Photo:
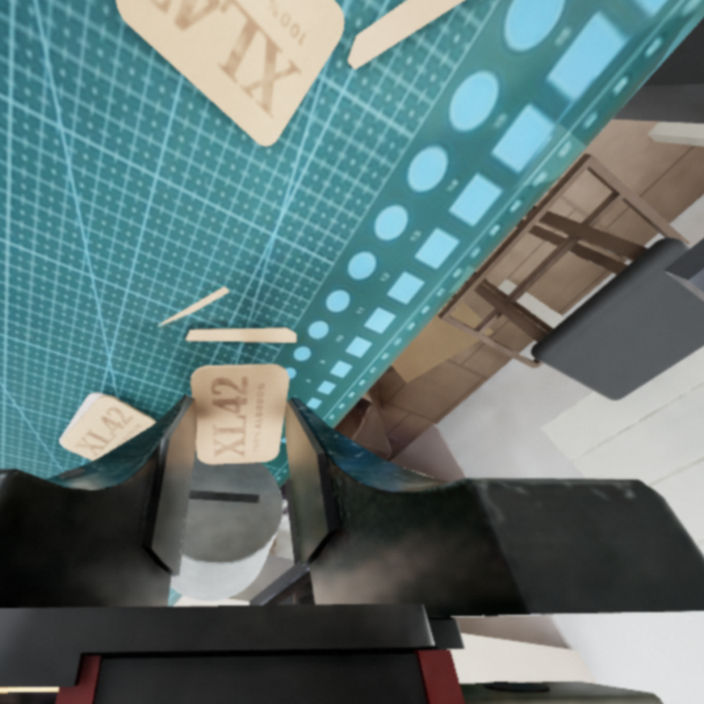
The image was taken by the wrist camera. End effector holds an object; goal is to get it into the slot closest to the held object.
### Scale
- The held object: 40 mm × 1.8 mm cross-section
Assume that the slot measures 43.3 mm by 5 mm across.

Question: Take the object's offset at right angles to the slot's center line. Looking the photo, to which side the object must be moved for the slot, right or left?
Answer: Left
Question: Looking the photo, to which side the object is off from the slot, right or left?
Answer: Right
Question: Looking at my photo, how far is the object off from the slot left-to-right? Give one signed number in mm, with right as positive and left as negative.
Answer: +7 mm
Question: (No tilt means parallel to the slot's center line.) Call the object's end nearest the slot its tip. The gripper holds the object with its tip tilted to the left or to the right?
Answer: The tip is tilted to the right.
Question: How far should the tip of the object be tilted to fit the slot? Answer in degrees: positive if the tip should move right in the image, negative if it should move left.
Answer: -7°
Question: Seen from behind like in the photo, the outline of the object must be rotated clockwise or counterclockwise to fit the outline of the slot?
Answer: clockwise
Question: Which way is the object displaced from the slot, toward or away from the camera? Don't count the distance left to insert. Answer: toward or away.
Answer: away
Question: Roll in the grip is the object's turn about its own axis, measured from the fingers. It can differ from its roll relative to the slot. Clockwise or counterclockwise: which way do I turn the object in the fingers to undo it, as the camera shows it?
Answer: clockwise
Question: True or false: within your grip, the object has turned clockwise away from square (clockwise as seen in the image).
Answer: False
